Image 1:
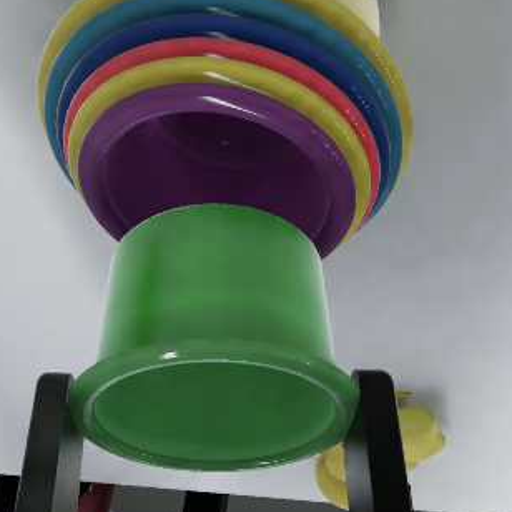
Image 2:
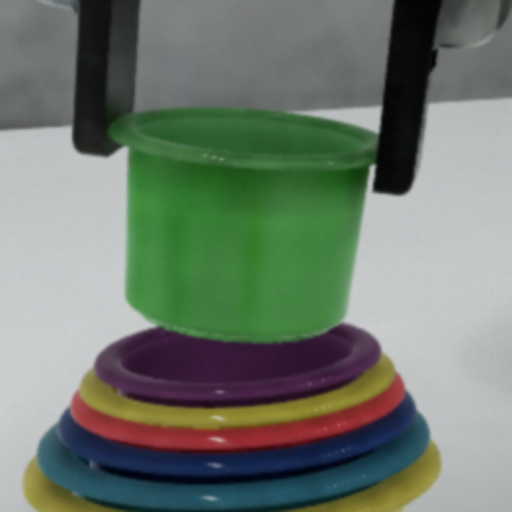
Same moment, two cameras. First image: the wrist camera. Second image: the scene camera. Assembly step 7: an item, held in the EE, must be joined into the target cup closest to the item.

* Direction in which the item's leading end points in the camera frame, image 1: [0.00, -0.85, 0.53]
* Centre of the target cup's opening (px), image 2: (236, 347)
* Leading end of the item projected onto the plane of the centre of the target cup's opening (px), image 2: (237, 359)
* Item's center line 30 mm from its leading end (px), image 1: (215, 390)
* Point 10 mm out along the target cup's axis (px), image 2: (233, 300)

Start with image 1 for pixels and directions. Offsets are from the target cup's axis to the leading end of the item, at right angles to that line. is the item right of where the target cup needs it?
yes

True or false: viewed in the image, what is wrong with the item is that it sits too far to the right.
True
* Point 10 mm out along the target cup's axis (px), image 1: (206, 241)
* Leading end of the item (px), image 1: (216, 265)
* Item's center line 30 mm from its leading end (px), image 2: (247, 165)
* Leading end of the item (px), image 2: (234, 314)

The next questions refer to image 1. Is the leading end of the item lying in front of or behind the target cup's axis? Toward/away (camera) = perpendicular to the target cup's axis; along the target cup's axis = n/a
Behind

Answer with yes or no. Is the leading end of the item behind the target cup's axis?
Yes
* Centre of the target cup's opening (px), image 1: (213, 204)
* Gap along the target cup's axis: 9.3 mm
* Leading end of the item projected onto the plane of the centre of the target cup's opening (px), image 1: (222, 232)

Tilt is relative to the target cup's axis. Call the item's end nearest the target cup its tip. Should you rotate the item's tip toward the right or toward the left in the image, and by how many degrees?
Toward the right, 8°

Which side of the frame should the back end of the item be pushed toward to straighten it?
Left
